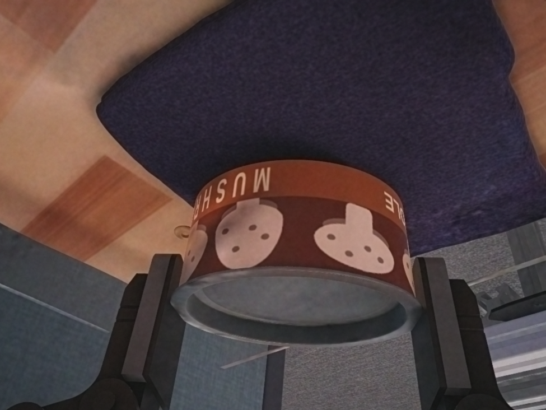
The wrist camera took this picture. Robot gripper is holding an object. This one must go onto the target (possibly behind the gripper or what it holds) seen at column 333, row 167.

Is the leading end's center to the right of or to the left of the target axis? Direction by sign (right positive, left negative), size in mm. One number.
-10
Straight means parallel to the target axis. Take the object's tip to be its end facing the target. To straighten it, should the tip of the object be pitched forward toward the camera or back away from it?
The tip should be pitched back away from the camera.
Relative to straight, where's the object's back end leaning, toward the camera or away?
It's leaning away from the camera.
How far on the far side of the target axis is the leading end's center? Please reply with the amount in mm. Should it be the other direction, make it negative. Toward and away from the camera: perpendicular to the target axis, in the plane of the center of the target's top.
+12
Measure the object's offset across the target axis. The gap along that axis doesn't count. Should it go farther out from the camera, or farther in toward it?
Farther in toward the camera, 12 mm.
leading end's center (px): (297, 216)
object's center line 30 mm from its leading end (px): (293, 314)
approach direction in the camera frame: [0.08, -0.77, 0.64]
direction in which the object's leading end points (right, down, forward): [0.07, -0.88, 0.47]
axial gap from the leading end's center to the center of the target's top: 9 mm
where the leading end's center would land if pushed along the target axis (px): (298, 195)
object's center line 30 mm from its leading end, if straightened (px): (293, 304)
